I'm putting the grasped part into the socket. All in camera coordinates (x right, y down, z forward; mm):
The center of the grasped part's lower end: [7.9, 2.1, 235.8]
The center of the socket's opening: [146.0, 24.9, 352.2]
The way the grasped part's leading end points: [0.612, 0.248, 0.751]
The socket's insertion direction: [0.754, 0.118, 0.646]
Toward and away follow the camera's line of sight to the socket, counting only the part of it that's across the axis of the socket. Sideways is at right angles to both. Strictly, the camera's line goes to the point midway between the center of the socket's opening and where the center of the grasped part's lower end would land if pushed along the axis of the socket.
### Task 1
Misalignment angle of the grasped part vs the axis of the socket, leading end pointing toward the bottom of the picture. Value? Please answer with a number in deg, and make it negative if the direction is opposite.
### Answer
8.5
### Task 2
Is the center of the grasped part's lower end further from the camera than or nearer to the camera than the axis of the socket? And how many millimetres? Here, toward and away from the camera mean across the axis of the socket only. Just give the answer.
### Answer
Further, 1.5 mm
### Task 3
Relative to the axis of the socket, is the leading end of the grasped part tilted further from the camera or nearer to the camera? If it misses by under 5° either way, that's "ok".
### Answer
Further
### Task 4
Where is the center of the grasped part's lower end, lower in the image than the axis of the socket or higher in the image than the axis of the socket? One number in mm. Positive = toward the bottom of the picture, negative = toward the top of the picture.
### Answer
-1.1
